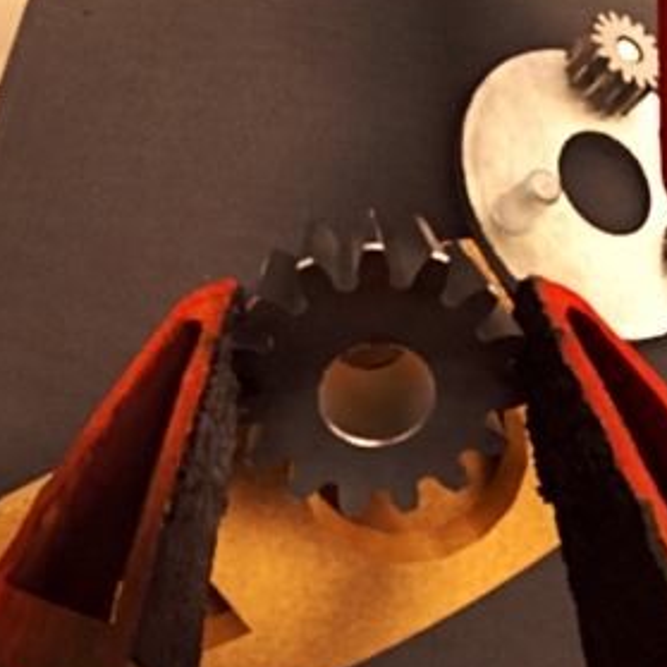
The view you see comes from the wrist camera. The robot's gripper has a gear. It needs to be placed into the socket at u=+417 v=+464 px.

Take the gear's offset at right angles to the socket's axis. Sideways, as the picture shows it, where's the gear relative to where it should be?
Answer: Too far left

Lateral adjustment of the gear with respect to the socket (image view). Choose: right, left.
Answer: Right

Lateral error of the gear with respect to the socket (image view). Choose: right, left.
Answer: Left

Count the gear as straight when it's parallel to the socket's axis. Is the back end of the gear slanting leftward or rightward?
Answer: It slants leftward.

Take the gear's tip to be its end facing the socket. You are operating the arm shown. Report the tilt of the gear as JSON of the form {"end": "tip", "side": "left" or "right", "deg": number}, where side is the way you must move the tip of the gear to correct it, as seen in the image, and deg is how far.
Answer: {"end": "tip", "side": "left", "deg": 2}

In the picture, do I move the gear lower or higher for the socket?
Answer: Move it lower in the picture.

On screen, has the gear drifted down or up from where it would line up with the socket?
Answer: Up

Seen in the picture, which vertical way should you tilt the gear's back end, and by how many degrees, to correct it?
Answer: Up, 15°
